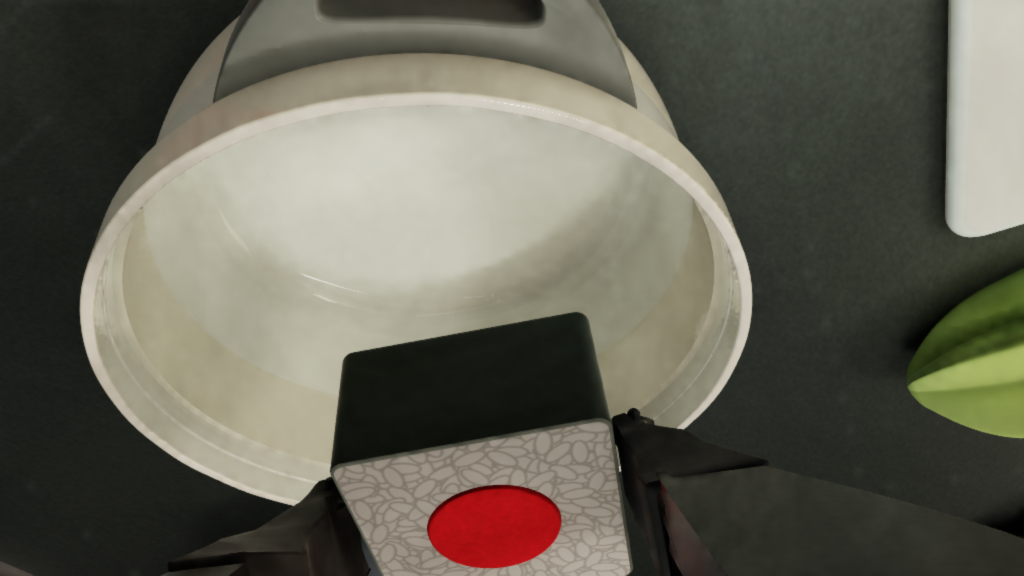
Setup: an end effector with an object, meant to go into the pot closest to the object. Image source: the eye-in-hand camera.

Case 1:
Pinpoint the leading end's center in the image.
[486, 410]
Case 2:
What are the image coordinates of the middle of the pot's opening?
[430, 365]
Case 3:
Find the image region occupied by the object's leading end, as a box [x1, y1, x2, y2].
[339, 302, 610, 498]
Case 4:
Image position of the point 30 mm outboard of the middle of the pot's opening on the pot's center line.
[434, 519]
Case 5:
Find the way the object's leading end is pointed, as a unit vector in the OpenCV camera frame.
[-0.08, -0.63, 0.77]
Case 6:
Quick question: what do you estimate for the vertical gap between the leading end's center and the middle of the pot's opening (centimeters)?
1.61
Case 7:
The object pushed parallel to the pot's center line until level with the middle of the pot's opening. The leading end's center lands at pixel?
[480, 332]
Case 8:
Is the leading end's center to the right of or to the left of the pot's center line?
Right
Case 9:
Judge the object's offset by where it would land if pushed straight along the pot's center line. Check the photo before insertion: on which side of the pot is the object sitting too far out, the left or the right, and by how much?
The right, 8.9 mm
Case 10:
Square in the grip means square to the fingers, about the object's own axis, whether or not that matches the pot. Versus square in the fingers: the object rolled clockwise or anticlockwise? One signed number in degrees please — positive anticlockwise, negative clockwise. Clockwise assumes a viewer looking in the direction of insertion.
-1
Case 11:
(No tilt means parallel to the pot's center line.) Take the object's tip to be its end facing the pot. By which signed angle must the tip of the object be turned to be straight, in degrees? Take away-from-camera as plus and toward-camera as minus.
-8°
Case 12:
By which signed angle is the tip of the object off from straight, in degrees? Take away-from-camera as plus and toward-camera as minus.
+8°
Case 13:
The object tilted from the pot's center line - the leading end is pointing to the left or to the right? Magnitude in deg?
0 degrees
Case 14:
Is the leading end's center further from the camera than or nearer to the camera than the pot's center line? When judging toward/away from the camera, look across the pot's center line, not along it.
Nearer
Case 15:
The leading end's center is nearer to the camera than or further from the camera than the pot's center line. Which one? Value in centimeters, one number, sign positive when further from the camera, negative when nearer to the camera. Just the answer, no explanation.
-0.87
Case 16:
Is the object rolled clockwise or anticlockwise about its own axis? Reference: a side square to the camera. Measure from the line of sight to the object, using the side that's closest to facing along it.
Anticlockwise
